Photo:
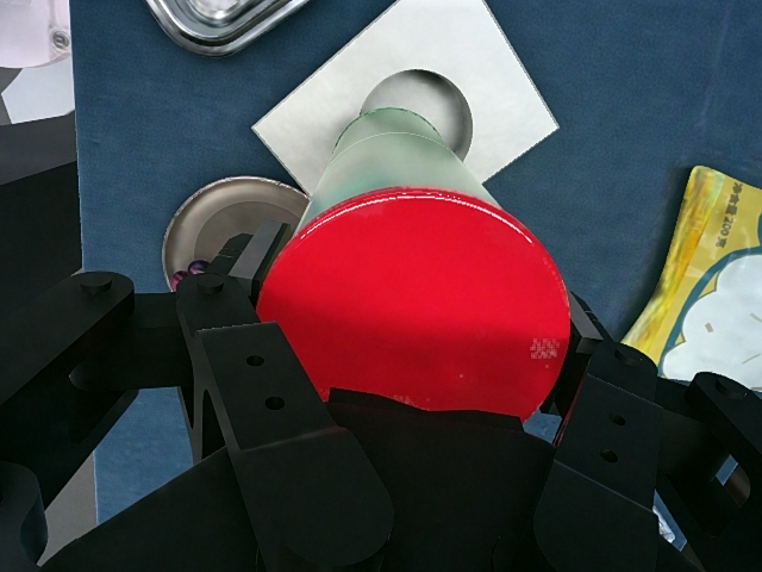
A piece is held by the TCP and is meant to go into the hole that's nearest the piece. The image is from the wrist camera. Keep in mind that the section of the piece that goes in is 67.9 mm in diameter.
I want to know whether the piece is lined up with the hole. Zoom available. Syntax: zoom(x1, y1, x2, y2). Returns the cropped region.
zoom(160, 0, 620, 460)
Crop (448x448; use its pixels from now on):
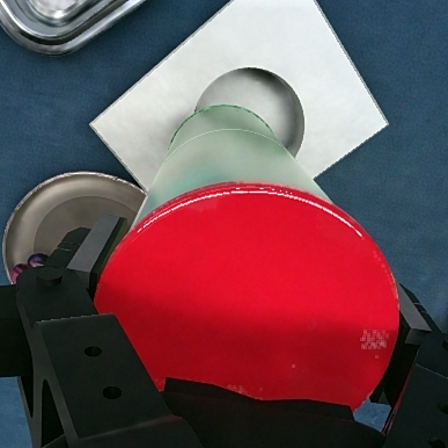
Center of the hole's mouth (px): x=248, y=129
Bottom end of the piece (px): x=223, y=164
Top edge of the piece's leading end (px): x=224, y=104
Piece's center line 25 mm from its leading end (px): x=224, y=173
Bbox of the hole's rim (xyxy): [192, 67, 304, 184]
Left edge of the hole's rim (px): x=191, y=129
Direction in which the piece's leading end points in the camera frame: [-0.01, -0.41, 0.91]
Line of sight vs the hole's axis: 8°

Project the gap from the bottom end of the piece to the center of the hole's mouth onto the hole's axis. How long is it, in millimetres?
Unclear from nearly end-on: probably 8 to 40 mm. A look from the side would help.
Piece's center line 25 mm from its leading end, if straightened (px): x=225, y=173
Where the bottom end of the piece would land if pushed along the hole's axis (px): x=223, y=159

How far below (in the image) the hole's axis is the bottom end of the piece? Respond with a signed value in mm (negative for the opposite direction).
18

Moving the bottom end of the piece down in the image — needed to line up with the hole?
No

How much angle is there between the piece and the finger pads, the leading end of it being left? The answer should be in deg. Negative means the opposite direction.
1

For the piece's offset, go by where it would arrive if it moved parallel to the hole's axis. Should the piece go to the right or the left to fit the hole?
It should go to the right.

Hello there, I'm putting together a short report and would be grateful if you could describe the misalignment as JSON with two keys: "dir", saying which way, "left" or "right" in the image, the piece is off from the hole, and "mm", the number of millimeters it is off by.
{"dir": "left", "mm": 15}
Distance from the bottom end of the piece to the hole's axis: 24 mm
